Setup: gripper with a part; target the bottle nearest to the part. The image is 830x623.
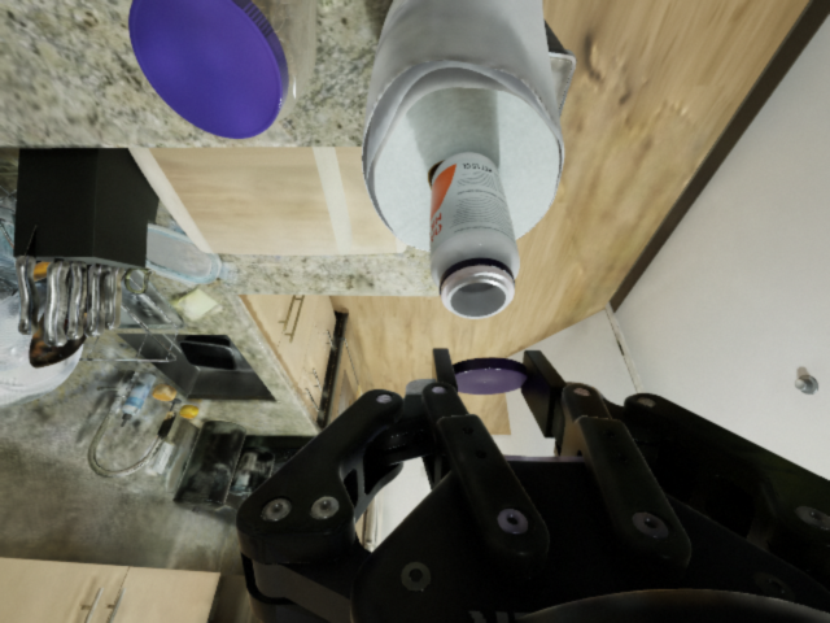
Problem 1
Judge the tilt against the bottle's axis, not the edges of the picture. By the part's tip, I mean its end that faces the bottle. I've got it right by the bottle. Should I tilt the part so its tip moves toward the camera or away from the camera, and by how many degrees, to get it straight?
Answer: Tip away from the camera, 8°

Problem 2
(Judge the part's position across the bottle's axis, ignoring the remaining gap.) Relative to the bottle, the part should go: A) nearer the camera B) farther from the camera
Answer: A
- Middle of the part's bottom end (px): [485, 372]
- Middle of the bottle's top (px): [477, 301]
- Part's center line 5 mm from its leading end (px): [486, 383]
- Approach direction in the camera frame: [0.02, -0.79, 0.61]
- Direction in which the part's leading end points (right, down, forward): [0.02, -0.87, 0.50]
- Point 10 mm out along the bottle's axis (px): [479, 316]
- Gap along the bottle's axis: 37 mm
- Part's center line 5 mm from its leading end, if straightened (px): [486, 382]
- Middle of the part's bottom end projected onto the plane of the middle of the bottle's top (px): [478, 310]
